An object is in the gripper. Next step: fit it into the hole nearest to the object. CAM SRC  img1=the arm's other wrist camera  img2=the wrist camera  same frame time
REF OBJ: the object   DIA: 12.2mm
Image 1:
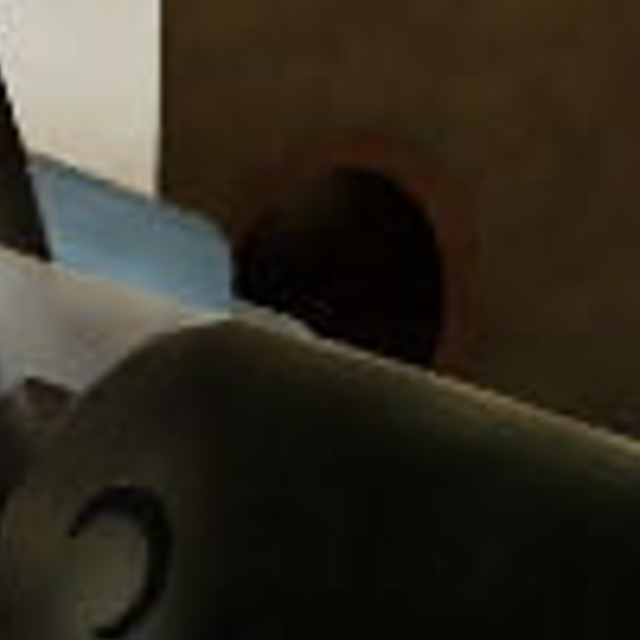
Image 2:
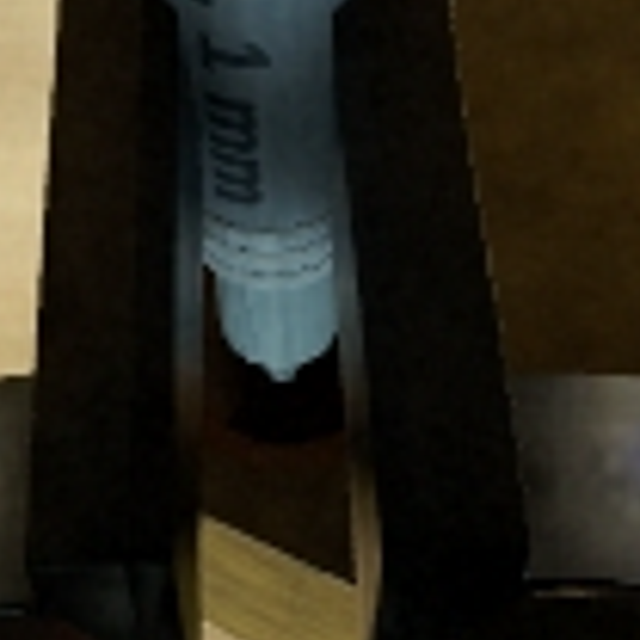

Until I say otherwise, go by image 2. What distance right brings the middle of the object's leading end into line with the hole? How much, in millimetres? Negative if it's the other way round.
0.2
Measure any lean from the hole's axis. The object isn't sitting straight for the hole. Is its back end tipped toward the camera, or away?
Away
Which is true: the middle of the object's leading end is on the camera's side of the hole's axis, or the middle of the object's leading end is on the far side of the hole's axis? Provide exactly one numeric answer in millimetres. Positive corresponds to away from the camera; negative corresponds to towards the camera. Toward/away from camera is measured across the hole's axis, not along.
-2.9
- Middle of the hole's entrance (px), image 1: (325, 316)
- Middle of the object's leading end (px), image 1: (308, 353)
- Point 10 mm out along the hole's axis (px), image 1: (186, 275)
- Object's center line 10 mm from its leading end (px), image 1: (159, 298)
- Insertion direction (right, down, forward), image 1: [0.77, 0.24, 0.59]
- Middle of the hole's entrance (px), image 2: (284, 349)
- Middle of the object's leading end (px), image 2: (283, 372)
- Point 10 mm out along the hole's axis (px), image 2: (281, 298)
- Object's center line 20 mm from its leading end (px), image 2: (275, 238)
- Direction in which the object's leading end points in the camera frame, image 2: [0.08, 0.63, 0.77]
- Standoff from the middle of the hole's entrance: 2.6 mm
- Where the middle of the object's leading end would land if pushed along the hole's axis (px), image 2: (284, 384)
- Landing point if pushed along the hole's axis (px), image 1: (343, 363)
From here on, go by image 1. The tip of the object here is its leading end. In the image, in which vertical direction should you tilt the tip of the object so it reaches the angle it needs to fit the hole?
Up
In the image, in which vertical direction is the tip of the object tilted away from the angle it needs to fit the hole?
Down
